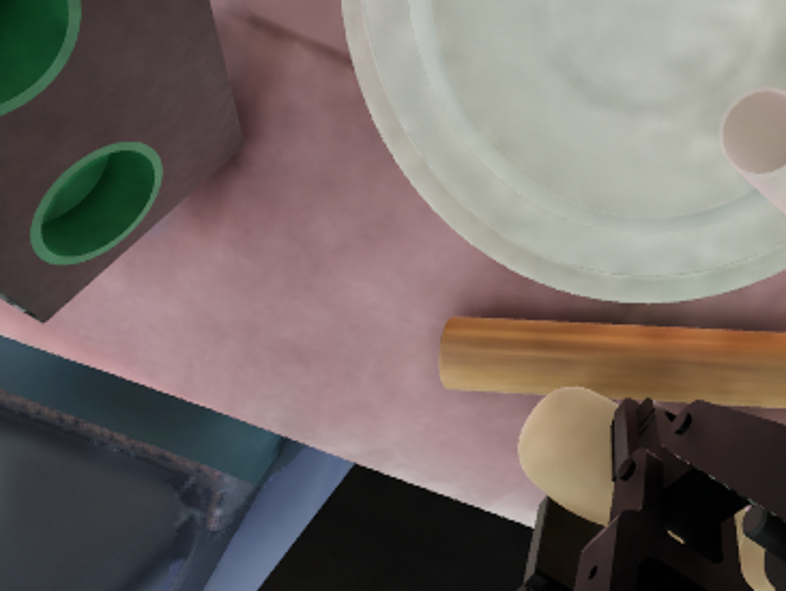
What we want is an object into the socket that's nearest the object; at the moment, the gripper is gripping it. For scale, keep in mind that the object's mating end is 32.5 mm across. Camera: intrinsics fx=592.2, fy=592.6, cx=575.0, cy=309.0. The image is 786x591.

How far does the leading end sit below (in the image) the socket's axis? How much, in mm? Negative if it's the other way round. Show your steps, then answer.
Leading end at (531, 415), socket at (102, 204)
Gap along the axis ≈ 128.6 mm
Pushed straight in, it lands at (132, 160)
Its miss has a component of 53.6 px up in the image
Scale that way ≈ 3.88 px/mm
Offset = 53.6 / 3.88 = 13.8 mm
So: -13.8
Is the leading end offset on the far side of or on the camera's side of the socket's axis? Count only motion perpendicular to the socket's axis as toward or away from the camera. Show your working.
Leading end at (531, 415), socket at (102, 204)
Gap along the axis ≈ 128.6 mm
Pushed straight in, it lands at (132, 160)
Its miss has a component of 7.5 px towards the camera
Scale that way ≈ 2.32 px/mm
Offset = 7.5 / 2.32 = 3.2 mm
So: camera's side
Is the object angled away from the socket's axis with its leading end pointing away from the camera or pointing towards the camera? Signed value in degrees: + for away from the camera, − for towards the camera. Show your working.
If it were straight, the object would be seen about 99° from end-on
It's seen about 98° from end-on
Its back end leans 99 - 98 = 1° towards the camera, so its leading end points away from the camera
So: +1
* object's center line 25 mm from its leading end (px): (601, 460)
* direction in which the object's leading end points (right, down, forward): [-0.82, -0.56, -0.11]
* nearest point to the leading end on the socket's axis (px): (504, 455)
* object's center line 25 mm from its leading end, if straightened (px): (601, 460)
